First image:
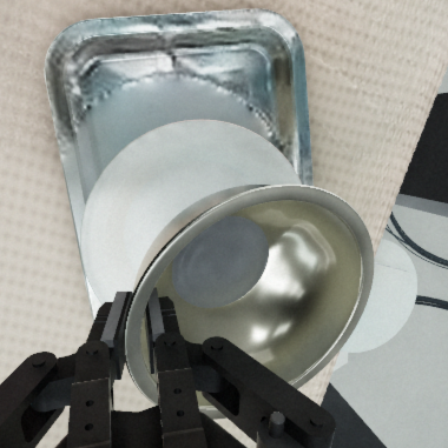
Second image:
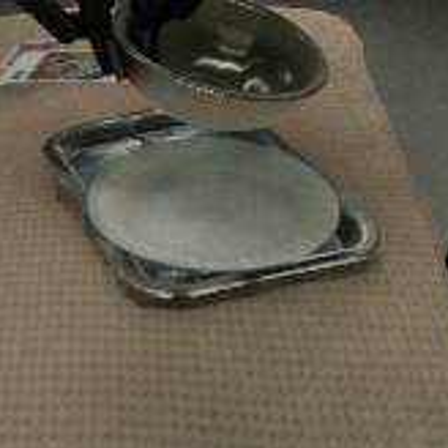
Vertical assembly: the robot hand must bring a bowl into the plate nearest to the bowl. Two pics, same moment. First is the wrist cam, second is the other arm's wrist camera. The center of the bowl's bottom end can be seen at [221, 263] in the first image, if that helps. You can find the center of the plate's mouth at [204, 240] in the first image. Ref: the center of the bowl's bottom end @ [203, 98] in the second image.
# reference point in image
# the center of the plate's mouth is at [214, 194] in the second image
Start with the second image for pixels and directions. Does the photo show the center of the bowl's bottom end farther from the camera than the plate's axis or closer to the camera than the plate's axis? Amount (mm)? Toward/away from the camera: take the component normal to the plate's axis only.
farther, 4.1 mm

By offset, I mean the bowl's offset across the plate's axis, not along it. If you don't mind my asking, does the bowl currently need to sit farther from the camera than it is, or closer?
closer

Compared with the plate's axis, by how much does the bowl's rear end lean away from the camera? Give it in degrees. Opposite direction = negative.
-10

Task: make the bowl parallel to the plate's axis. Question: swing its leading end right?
yes

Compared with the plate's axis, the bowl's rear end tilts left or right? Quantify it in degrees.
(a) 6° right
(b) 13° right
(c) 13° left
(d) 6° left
b
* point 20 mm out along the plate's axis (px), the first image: [210, 247]
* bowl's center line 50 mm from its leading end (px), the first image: [260, 311]
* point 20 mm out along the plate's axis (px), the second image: [215, 173]
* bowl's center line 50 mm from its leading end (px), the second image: [222, 41]

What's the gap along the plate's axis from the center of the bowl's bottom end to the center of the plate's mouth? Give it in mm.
Unclear at this size: probably 41 to 97 mm. A closer look would settle it.
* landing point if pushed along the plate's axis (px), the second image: [203, 191]
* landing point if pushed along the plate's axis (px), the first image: [196, 233]

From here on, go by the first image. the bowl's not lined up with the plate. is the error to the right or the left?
to the left

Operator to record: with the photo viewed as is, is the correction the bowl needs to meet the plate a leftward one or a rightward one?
Rightward

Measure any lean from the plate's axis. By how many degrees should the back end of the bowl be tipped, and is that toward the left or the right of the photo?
9°, toward the left.
